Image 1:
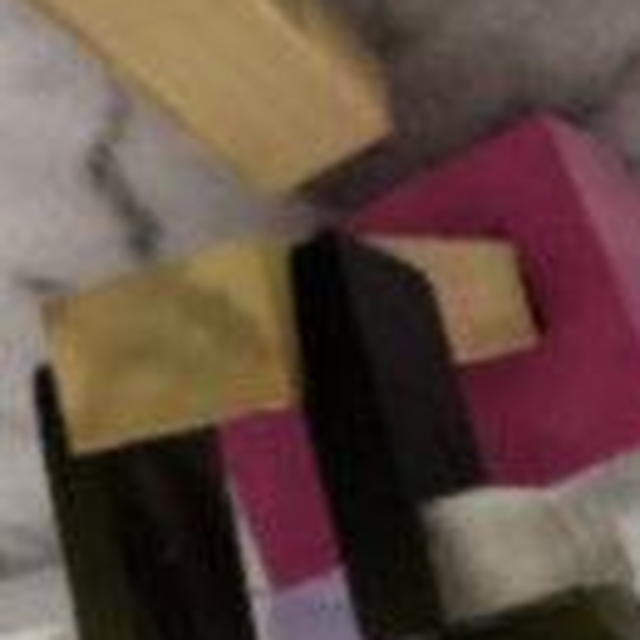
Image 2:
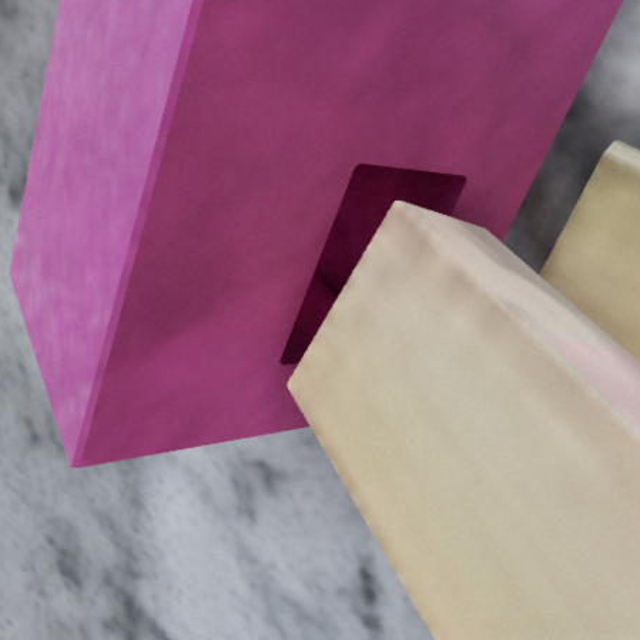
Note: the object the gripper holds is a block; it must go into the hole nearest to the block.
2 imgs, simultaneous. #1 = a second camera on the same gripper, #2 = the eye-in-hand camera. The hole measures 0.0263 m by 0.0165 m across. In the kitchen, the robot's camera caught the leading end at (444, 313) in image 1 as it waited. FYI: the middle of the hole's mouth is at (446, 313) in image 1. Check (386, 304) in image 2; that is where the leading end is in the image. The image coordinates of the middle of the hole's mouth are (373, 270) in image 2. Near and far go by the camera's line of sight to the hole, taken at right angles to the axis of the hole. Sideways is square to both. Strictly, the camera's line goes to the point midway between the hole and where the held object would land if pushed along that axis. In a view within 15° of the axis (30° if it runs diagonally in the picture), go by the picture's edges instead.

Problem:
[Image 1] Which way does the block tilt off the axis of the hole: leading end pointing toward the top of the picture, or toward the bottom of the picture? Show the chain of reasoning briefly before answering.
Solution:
Leading end at (444, 313)
50 mm back along its center line: (280, 334)
If it were straight, that would be at (269, 309)
The difference has a component of 24.3 px toward the bottom of the picture
At about 9.49 px/mm, that's 24.3 / 9.49 = 2.6 mm
Its back end leans asin(2.6 / 50) = 3° that way, so its leading end points toward the top of the picture
Answer: up

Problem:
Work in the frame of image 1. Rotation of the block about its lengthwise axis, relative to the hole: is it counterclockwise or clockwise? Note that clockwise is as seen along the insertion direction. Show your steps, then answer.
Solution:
Across its leading end, its midline runs from (431, 262) to (457, 364)
Matched to the hole, that would run from (424, 265) to (465, 361)
So it's rolled about 10° clockwise
Answer: clockwise

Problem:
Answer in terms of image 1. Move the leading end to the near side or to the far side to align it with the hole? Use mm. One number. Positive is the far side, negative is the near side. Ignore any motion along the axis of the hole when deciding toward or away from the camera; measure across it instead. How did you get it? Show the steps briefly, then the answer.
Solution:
Image 1: leading end at (444, 313), hole at (446, 313)
Image 2: leading end at (386, 304), hole at (373, 270)
Let g be the gap along the axis, d the offset away from image 1's camera, and s the offset downward in image 1
s ≈ 0.0 mm
In image 1 it looks 0.3 mm out along the axis: 0.37 g + 0.93 d = 0.3
In image 2 it looks 3.7 mm out along the axis: 0.77 g - 0.11 d - 0.63 s = 3.7
Solving: g = 4.6 mm, d = -1.5 mm
Answer: 1.5

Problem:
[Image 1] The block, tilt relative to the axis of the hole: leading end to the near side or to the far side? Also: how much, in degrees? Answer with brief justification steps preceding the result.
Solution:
If it were straight, the block would be seen about 22° from end-on
It's seen about 20° from end-on
Its back end leans 22 - 20 = 2° to the near side, so its leading end points to the far side
Answer: 2° to the far side

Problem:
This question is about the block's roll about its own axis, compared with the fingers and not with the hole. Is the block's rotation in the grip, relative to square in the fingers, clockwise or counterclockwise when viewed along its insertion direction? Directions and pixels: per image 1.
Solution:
Clockwise

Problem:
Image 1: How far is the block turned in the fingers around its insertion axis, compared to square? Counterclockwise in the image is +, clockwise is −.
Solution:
-7°

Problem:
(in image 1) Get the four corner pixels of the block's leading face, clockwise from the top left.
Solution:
(355, 285), (512, 239), (538, 343), (379, 383)

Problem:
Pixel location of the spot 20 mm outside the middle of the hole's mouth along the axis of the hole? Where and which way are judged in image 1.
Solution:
(389, 312)

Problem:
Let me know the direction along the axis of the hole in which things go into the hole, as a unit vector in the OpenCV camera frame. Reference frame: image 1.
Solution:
[0.40, 0.02, 0.91]

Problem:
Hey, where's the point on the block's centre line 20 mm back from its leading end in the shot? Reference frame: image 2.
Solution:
(495, 435)

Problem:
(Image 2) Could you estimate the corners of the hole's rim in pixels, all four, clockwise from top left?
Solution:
(356, 162), (468, 176), (387, 353), (277, 365)

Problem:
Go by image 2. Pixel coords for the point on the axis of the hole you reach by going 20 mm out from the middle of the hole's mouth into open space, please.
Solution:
(483, 386)

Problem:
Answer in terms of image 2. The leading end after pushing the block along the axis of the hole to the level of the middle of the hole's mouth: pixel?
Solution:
(364, 280)

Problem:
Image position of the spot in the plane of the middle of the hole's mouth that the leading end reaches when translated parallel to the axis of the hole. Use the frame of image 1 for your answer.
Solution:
(456, 313)

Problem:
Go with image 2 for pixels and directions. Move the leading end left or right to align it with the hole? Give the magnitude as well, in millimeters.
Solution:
1.6 mm right

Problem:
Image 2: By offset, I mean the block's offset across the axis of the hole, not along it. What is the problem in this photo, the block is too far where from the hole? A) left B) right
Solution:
A
